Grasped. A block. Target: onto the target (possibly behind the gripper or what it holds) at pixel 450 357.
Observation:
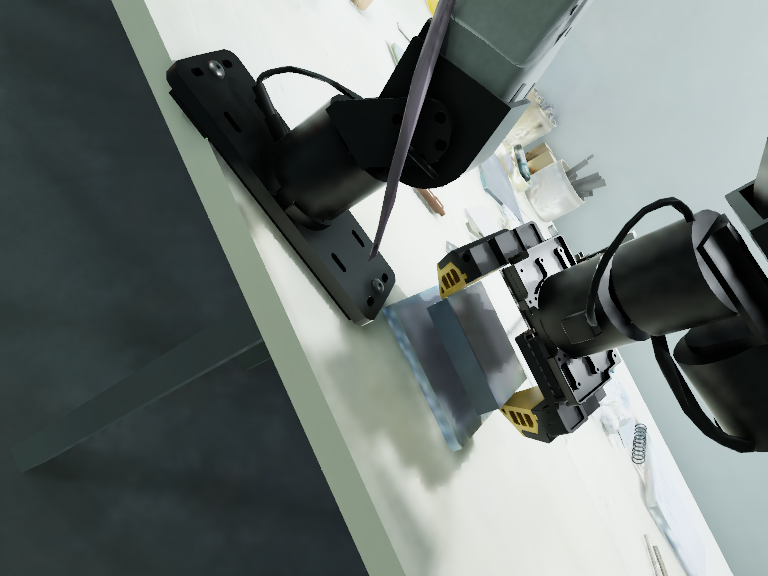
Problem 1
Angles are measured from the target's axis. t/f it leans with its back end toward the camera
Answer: true
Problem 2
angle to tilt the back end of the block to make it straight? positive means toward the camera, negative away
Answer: -4°
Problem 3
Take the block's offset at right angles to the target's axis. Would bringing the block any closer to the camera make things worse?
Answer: No
